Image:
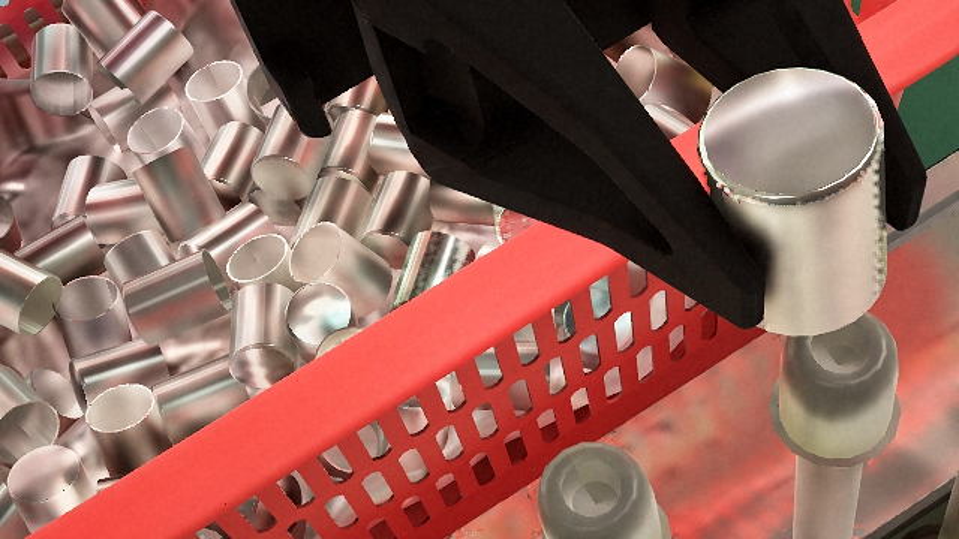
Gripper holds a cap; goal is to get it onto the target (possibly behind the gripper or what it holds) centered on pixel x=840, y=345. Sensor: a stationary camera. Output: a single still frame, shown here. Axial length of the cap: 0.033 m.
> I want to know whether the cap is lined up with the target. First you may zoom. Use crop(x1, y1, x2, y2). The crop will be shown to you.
crop(489, 50, 959, 520)
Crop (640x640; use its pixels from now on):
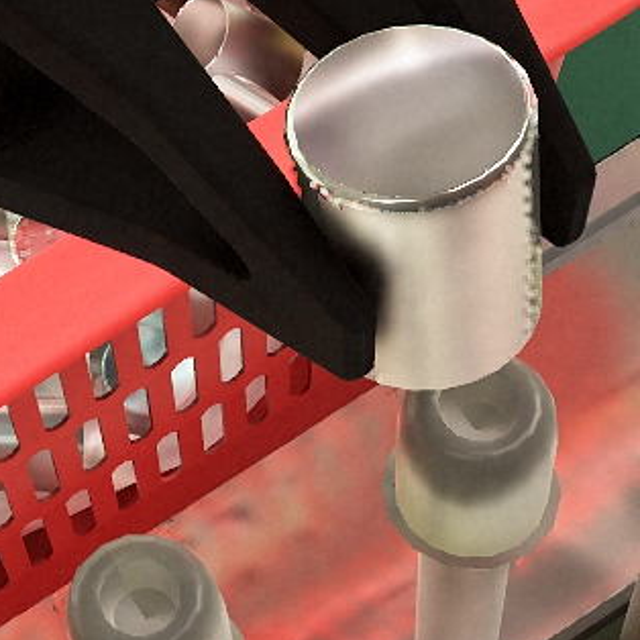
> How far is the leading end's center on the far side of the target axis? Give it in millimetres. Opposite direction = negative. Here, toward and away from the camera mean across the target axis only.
-5
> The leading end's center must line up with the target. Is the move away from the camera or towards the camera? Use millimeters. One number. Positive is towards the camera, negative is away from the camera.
-5
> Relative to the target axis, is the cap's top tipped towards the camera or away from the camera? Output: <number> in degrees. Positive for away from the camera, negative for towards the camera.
+6
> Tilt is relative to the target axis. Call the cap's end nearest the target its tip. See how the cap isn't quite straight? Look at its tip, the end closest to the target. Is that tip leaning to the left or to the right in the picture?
Right
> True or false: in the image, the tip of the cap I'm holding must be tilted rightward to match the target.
False
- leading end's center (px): (426, 297)
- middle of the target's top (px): (478, 402)
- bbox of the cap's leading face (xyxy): [314, 211, 542, 390]
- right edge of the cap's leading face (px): (543, 297)
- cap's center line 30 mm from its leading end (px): (409, 123)
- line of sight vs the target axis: 28°
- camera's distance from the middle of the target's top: 26.1 cm
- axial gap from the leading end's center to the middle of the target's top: 35 mm
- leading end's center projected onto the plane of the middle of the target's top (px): (424, 436)
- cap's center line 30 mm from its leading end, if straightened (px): (429, 145)
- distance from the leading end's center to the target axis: 9 mm
